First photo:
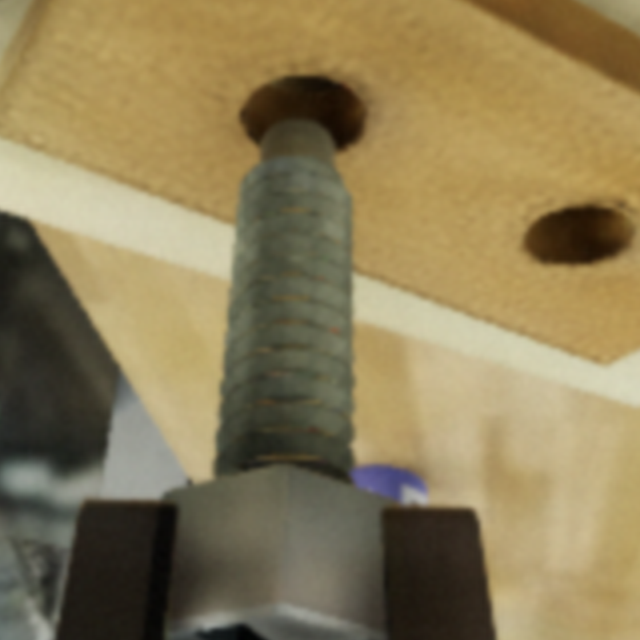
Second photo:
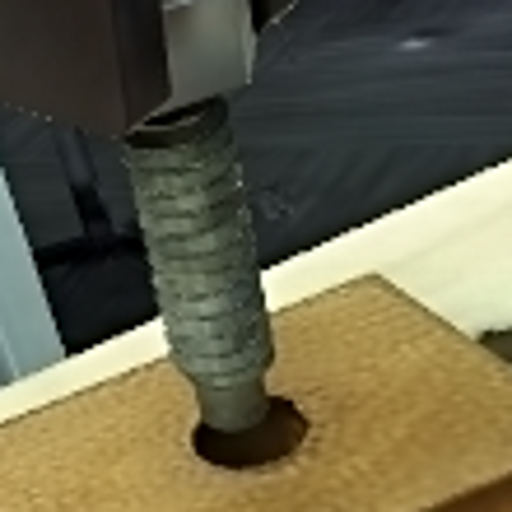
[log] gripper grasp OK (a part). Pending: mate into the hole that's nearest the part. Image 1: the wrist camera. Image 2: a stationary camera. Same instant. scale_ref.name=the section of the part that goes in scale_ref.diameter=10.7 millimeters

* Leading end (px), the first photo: (297, 143)
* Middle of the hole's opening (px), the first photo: (305, 119)
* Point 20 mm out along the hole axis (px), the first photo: (296, 291)
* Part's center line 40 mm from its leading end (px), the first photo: (282, 513)
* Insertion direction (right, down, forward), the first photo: [0.05, -0.83, 0.56]
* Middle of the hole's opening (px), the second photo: (248, 430)
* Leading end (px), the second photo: (234, 411)
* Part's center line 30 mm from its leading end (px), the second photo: (184, 171)
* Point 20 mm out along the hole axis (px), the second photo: (198, 269)
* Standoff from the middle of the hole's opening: 1.5 mm
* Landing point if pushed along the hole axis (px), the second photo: (237, 423)
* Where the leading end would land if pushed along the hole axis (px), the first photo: (298, 131)
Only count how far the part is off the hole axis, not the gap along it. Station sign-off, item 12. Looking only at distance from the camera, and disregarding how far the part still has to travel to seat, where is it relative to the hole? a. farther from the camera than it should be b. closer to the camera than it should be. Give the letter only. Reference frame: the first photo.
a
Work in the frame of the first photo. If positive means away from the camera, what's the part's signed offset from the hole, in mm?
+1.8 mm
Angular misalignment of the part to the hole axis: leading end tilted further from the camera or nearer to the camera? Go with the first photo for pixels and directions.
Further
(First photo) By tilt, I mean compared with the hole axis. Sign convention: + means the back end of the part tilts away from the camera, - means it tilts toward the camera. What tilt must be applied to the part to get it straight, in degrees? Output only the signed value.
+7
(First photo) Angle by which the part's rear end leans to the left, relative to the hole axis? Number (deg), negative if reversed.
0
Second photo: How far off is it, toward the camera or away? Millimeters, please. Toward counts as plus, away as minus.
-1.7 mm
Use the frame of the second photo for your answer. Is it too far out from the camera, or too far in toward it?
Too far out from the camera, 1.7 mm.
